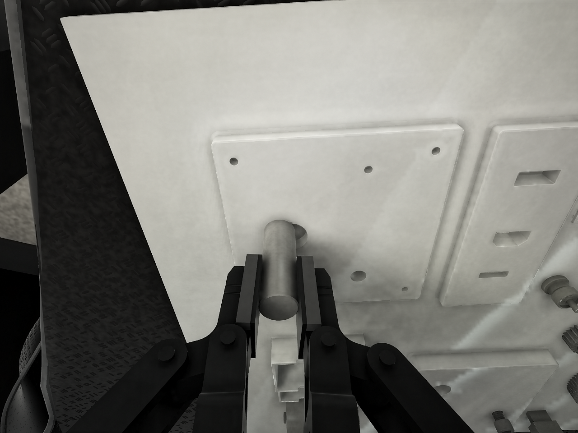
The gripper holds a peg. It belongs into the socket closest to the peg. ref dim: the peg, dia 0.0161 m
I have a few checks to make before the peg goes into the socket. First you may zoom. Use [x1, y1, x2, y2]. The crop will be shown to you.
[200, 180, 340, 320]
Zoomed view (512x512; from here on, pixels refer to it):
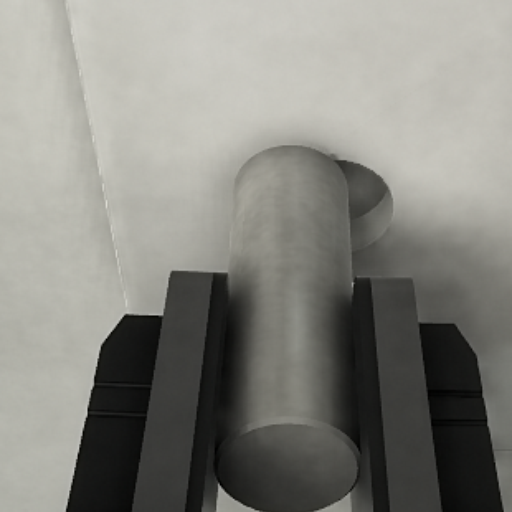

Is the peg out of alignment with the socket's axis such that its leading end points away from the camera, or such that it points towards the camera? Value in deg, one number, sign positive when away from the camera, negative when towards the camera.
0

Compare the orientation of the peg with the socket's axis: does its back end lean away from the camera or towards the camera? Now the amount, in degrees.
0°

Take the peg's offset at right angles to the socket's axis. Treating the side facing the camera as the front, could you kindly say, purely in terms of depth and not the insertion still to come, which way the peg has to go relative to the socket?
Toward the back

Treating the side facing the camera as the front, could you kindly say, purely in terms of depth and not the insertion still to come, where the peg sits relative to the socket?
In front of it

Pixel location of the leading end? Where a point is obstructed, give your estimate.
(290, 189)

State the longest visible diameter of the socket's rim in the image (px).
119 px

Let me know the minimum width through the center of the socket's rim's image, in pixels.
92 px

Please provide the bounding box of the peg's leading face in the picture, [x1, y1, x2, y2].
[234, 143, 347, 232]

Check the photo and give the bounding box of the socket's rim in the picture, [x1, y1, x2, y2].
[273, 160, 392, 253]

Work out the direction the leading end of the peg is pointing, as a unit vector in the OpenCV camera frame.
[-0.02, -0.58, 0.82]

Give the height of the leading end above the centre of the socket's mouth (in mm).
0.9 mm

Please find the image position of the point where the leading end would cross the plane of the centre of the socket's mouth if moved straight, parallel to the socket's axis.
(290, 185)

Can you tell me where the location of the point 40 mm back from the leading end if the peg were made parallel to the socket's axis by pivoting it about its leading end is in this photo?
(288, 405)
